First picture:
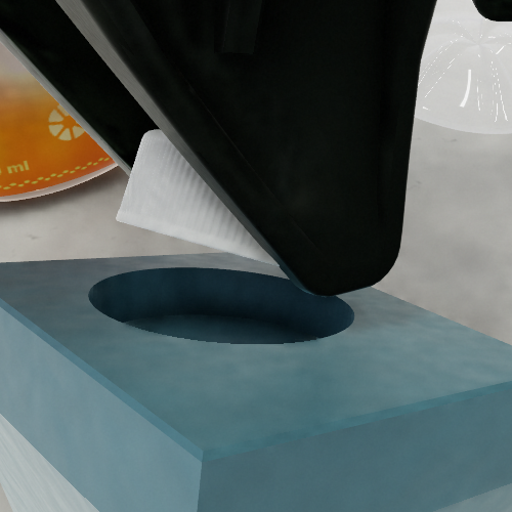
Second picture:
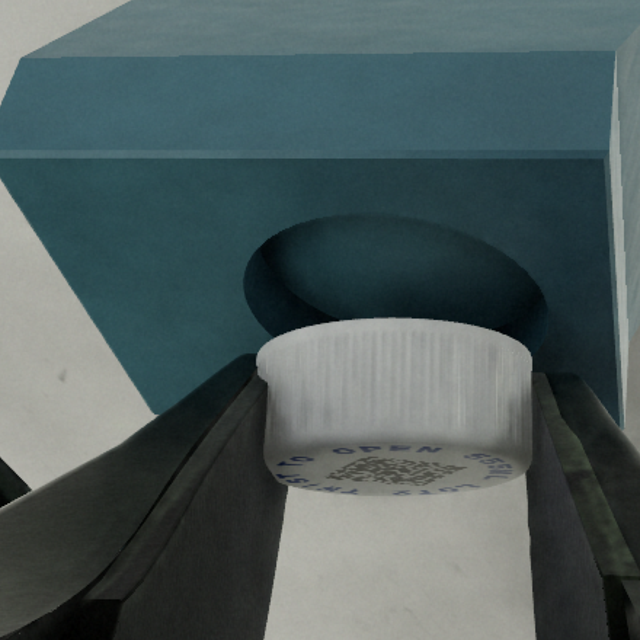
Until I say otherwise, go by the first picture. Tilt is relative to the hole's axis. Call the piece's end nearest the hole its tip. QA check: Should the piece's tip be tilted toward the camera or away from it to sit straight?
The tip should be tilted 13° away from the camera.
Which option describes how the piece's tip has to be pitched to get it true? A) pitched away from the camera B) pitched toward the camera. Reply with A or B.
A
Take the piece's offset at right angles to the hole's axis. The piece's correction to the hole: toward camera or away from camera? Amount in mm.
Toward camera, 0.9 mm.
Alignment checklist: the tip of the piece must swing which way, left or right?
right
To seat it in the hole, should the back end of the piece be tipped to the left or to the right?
left
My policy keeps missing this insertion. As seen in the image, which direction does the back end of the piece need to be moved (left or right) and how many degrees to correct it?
Left, 10 degrees
